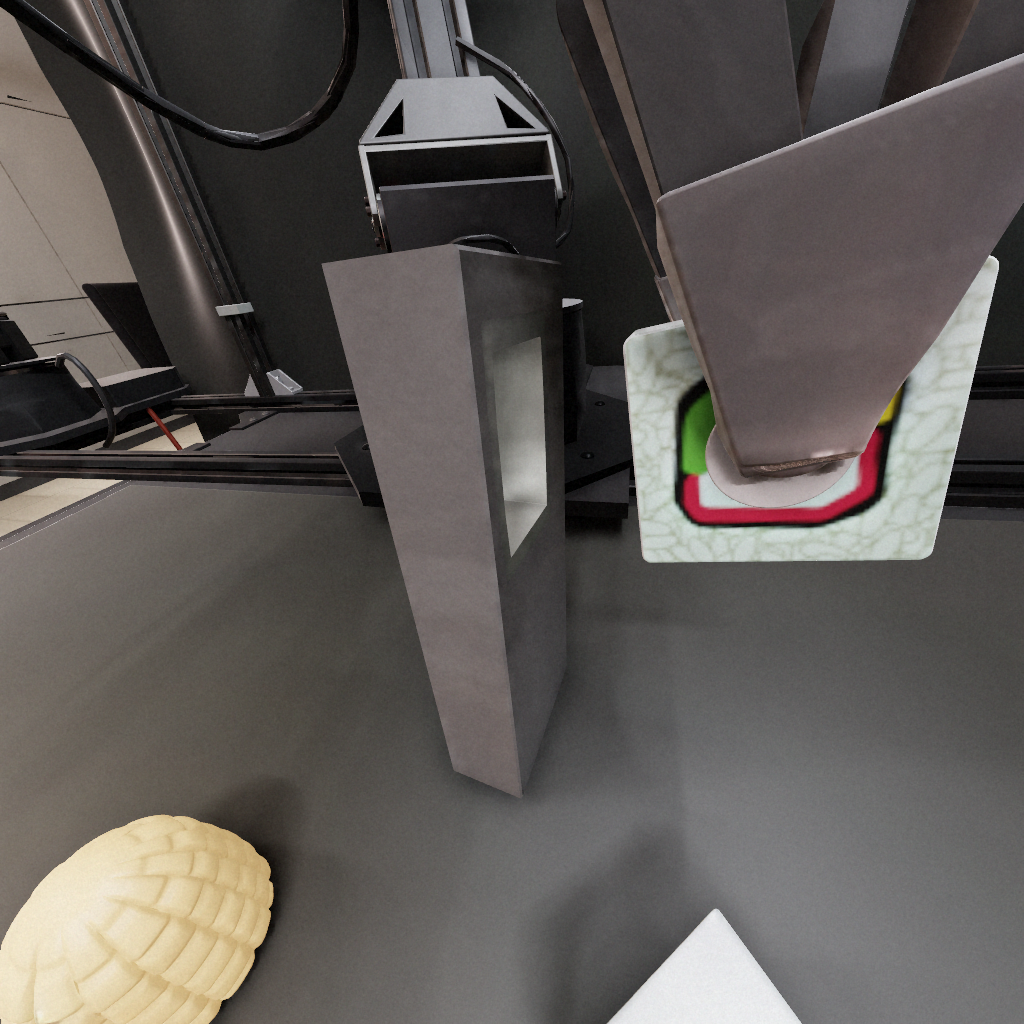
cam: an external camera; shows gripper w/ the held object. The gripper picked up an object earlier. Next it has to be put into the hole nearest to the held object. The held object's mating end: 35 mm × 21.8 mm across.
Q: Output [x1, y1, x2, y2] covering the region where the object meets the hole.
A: [394, 20, 1024, 650]
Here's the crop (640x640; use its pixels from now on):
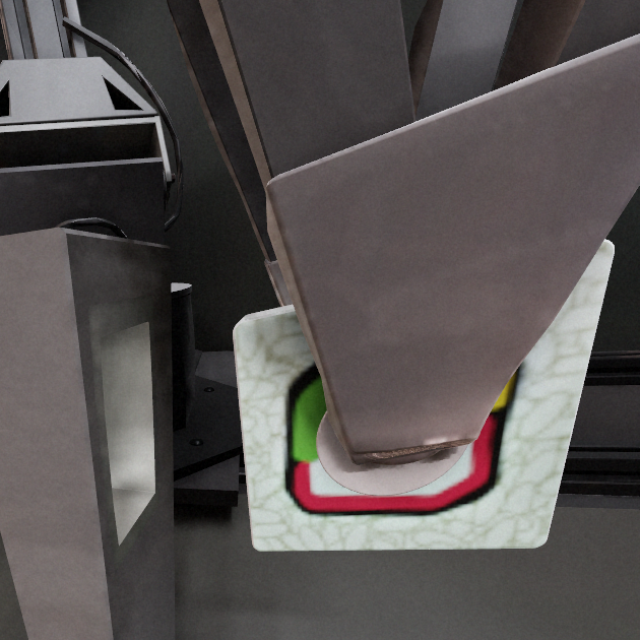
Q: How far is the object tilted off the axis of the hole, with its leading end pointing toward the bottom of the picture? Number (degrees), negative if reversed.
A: 10
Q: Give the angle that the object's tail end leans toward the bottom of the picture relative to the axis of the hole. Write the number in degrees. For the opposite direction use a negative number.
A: -10
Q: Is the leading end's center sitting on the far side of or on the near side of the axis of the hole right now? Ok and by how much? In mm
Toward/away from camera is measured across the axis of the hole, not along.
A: 0.5 mm to the far side
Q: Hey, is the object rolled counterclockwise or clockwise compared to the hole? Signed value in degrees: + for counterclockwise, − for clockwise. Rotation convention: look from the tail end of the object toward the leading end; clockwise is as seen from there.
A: -3
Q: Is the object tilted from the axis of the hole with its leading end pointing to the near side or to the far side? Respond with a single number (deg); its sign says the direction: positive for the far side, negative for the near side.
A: -2
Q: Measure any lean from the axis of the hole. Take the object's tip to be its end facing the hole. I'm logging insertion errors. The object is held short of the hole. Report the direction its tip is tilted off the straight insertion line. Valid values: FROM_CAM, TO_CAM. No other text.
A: TO_CAM
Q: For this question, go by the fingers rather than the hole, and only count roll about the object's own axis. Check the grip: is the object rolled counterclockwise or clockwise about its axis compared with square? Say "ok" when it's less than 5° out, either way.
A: ok
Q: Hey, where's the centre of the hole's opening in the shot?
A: [133, 433]
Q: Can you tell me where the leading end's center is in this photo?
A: [245, 430]
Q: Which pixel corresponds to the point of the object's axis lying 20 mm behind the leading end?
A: [385, 413]
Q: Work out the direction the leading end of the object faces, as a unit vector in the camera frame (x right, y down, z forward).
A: [-0.93, 0.06, 0.37]
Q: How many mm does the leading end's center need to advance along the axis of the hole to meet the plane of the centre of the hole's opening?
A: 19.8 mm
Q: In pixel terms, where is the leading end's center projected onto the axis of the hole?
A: [244, 440]
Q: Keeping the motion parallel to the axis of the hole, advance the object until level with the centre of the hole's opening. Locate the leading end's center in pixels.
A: [135, 424]
